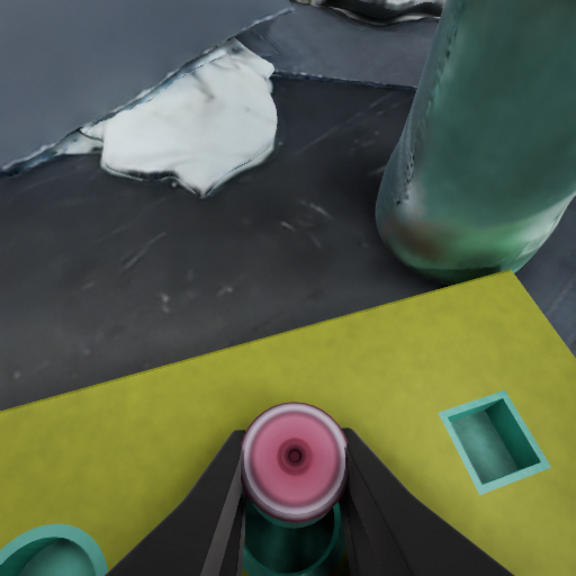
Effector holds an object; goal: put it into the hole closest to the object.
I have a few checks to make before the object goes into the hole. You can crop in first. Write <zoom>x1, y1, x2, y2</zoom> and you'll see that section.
<zoom>150, 250, 430, 530</zoom>
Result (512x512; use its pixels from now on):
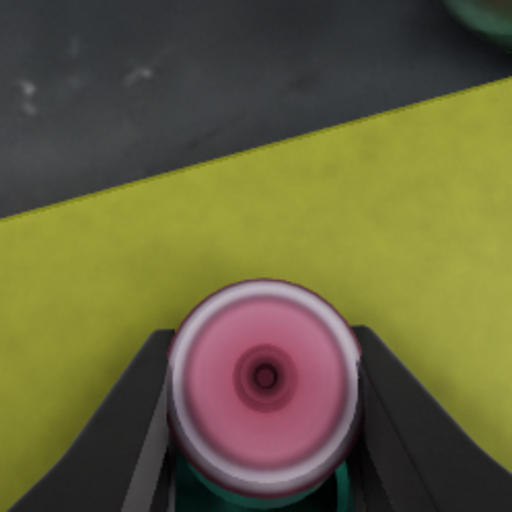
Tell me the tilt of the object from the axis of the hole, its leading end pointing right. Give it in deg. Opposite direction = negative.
1
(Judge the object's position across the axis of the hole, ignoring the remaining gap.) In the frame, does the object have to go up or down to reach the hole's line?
It has to go down in the frame.
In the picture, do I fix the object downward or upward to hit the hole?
Fix it downward in the picture.
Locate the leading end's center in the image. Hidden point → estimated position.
(262, 406)
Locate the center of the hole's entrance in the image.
(254, 481)
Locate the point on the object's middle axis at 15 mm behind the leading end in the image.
(264, 385)
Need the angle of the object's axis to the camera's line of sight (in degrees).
9
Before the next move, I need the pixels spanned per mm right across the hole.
7.1
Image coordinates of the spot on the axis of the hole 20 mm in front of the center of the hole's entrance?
(258, 469)
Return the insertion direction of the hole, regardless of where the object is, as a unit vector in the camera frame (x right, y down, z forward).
[-0.02, 0.53, 0.85]
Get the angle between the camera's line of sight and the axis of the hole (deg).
4
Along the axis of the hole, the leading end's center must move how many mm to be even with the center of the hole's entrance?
Can't tell exactly when looking along the axis: about 0 to 13 mm. A look from the side would settle it.
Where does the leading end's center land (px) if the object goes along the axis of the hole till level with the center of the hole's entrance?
(261, 409)
